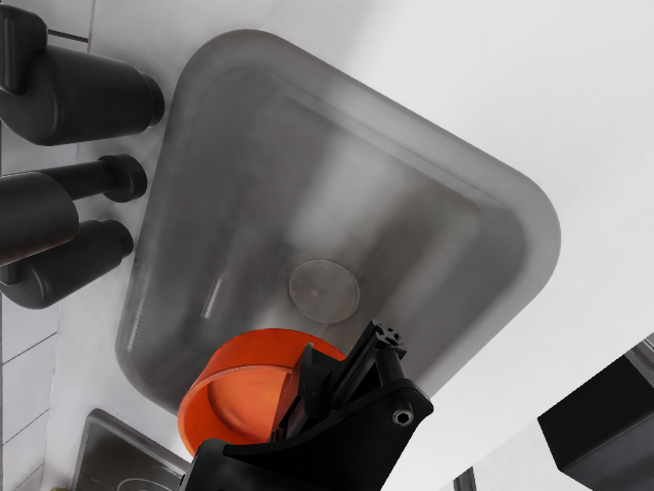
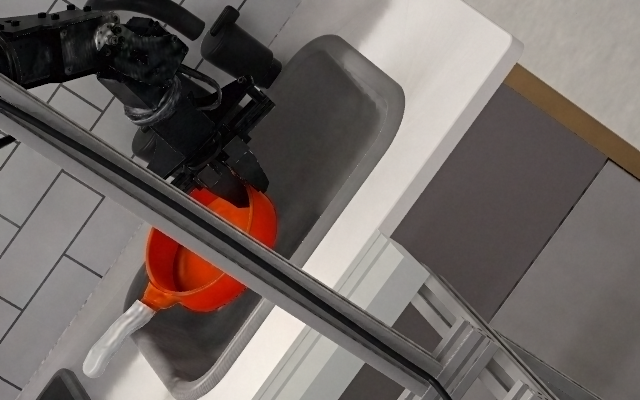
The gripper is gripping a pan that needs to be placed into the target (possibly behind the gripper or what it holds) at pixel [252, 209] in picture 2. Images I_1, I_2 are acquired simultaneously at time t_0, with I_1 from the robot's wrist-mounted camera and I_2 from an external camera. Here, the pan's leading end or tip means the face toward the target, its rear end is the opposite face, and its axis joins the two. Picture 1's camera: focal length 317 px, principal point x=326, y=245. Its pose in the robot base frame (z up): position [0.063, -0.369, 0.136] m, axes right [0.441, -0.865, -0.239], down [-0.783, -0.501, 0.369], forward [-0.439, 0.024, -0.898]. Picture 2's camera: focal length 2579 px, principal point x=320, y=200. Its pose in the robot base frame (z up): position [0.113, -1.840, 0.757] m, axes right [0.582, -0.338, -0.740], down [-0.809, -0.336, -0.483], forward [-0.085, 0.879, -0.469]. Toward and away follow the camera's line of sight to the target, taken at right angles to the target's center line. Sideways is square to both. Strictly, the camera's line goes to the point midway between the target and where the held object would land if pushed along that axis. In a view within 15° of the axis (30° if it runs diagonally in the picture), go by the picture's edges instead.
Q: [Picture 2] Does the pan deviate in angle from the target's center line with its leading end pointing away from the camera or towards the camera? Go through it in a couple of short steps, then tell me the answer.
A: If it were straight, the pan would be seen about 63° from end-on
It's seen about 51° from end-on
Its rear end leans 63 - 51 = 12° towards the camera, so its leading end points away from the camera
Answer: away
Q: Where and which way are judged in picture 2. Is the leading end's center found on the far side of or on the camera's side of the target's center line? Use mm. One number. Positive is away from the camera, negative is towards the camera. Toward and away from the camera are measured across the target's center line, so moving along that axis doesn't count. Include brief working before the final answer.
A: Picture 2: leading end at x=223, y=249, target at x=252, y=209
Picture 1: leading end at x=280, y=393, target at x=276, y=326
Let g be the gap along the axis, d the offset away from picture 2's camera, and s the offset downward in picture 2
s ≈ 31.8 mm
In picture 2 it looks 1.9 mm out along the axis: 0.89 g + 0.45 d = 1.9
In picture 1 it looks 21.6 mm across the axis (right is positive): -0.98 d + 0.17 s = 21.6
Solving: g = 10.5 mm, d = -16.5 mm
Answer: -16.5
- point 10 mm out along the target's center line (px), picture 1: x=268, y=338
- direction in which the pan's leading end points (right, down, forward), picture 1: [0.02, -0.41, 0.91]
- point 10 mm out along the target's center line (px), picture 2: x=241, y=201
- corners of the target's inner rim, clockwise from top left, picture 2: x=311, y=34, x=398, y=106, x=189, y=398, x=119, y=302
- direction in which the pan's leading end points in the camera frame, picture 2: [0.61, 0.46, 0.65]
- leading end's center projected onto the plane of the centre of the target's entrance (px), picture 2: x=235, y=257
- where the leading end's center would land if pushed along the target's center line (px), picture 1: x=287, y=378
